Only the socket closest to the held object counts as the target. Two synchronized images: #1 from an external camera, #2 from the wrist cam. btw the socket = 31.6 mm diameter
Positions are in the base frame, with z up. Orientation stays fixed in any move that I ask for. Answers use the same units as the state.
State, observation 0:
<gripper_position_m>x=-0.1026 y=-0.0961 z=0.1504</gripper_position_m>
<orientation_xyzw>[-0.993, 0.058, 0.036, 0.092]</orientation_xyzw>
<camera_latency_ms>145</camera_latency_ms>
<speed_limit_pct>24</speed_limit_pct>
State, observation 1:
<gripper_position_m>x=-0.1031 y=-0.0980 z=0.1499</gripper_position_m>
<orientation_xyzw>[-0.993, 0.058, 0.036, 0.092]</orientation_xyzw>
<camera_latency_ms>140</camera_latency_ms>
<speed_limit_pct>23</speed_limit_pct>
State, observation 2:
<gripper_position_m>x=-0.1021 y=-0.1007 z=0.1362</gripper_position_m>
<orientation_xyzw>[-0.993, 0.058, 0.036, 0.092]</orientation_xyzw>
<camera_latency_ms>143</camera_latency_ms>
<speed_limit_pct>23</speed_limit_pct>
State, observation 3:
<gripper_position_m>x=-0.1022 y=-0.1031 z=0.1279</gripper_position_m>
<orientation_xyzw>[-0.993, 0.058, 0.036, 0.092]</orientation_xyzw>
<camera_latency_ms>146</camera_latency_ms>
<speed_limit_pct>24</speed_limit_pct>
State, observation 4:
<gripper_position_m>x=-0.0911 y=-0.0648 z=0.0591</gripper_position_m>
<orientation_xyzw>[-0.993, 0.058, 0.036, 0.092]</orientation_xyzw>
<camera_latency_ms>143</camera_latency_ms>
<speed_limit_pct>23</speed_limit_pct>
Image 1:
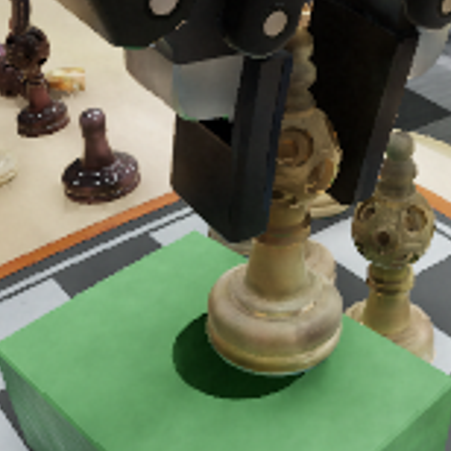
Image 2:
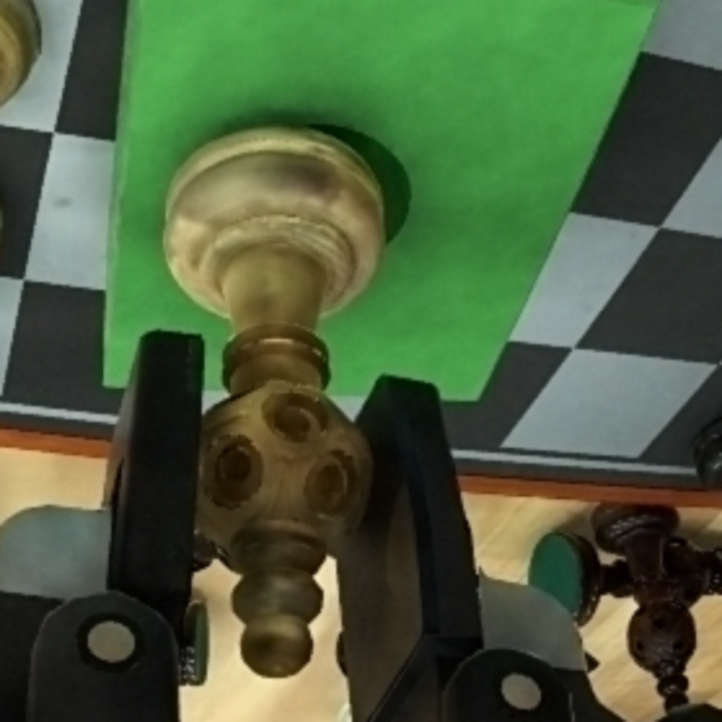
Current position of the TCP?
x=-0.0911 y=-0.0648 z=0.0591
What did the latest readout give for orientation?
[-0.993, 0.058, 0.036, 0.092]
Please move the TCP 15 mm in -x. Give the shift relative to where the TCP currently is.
x=-0.0150 y=0.0000 z=0.0000
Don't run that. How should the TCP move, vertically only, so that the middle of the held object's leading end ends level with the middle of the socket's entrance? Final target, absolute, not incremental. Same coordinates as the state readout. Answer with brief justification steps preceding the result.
Now at x=-0.0911 y=-0.0648 z=0.0591
Move by x=0.0000 y=0.0000 z=-0.0046
x: -0.0911 + 0.0000 = -0.0911
y: -0.0648 + 0.0000 = -0.0648
z: 0.0591 - 0.0046 = 0.0545
So: x=-0.0911 y=-0.0648 z=0.0545
